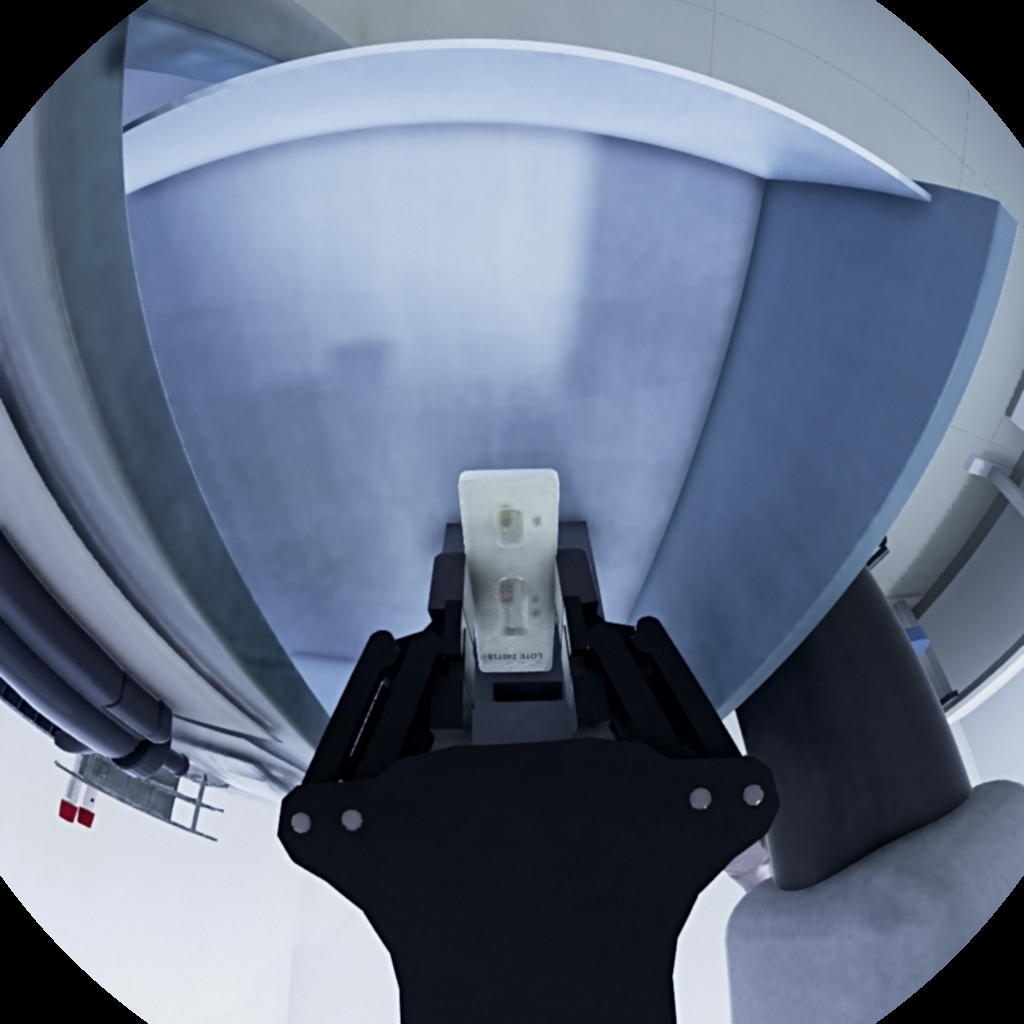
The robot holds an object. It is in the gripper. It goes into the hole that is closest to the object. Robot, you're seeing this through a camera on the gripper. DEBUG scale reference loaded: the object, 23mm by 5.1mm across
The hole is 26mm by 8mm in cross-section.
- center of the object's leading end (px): (515, 666)
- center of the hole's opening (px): (527, 691)
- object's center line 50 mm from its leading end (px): (510, 539)
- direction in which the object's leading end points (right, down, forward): [0.03, 0.86, 0.51]
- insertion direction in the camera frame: [0.01, 0.75, 0.66]
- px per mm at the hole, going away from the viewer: 2.4
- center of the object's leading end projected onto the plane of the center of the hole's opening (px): (516, 694)
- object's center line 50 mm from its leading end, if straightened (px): (514, 563)
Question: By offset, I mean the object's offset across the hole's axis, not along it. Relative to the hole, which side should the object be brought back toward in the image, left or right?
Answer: Right
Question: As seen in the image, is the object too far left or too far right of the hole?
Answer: Too far left
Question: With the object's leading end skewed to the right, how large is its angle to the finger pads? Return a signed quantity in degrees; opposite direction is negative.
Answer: 0
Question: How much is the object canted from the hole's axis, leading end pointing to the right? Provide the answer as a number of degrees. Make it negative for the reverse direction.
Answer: 1
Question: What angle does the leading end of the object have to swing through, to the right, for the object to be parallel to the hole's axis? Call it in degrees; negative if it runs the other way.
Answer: -1
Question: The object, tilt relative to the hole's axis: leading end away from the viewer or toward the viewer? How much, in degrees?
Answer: toward, 10°
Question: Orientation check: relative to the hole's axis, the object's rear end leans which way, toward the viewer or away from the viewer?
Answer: away
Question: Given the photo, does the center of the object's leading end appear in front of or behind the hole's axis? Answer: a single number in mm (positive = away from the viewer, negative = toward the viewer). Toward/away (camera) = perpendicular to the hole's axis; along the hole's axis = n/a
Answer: -1.4
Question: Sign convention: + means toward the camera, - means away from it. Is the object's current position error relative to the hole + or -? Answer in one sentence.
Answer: The error is +.
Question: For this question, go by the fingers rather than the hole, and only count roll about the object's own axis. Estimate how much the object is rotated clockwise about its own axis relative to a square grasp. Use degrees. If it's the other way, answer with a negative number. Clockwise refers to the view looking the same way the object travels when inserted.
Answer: 2
